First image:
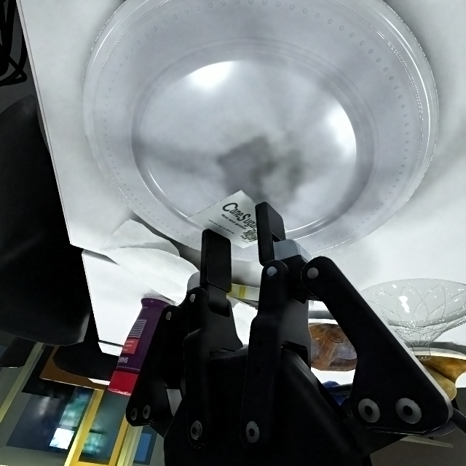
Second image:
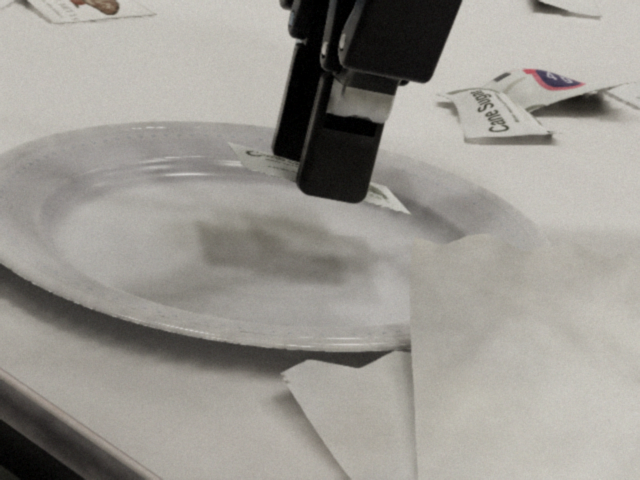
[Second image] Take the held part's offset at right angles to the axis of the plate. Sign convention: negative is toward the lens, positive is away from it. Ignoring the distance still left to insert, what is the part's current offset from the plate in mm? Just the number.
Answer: -6.1
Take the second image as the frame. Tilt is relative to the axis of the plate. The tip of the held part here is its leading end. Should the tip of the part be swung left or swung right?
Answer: It should be swung right.
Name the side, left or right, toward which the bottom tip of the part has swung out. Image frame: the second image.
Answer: left
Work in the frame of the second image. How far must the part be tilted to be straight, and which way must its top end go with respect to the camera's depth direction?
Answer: 10.1 degrees, top end toward the camera
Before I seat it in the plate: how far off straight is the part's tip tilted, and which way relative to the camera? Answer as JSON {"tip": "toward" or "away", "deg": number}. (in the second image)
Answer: {"tip": "toward", "deg": 10.1}
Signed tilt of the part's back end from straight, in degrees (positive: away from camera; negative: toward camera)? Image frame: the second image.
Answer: +10.1°
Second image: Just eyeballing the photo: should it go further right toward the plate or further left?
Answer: It should go further left.
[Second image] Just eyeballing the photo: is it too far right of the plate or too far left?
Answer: It's too far right.
